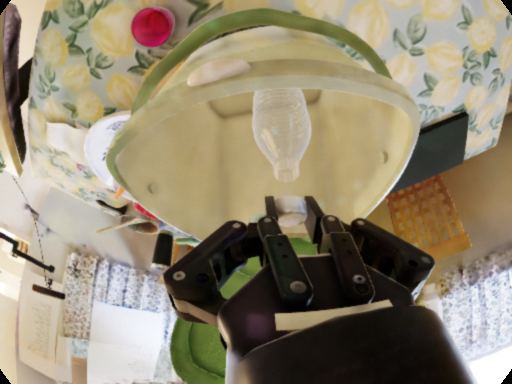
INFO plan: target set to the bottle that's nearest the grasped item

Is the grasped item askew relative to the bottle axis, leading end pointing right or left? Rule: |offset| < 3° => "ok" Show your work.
Leading end at (288, 204)
10 mm back along its center line: (289, 215)
If it were straight, that would be at (289, 215)
The difference has a component of 0.3 px right
At about 1.28 px/mm, that's 0.3 / 1.28 = 0.2 mm
Its tail end leans asin(0.2 / 10) = 1° that way, so its leading end points left
Answer: ok
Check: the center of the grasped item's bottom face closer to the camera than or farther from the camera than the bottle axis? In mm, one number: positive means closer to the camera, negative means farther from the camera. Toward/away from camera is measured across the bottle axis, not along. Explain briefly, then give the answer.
Leading end at (288, 204), bottle at (286, 174)
Gap along the axis ≈ 31.5 mm
Pushed straight on, it lands at (286, 172)
Its miss has a component of 2.5 px closer to the camera
Scale that way ≈ 0.66 px/mm
Offset = 2.5 / 0.66 = 3.8 mm
Answer: +3.8
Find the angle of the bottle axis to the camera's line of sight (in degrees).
54
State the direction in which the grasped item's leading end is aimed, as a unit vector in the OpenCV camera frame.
[0.00, -0.84, 0.54]
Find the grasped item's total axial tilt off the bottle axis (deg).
2
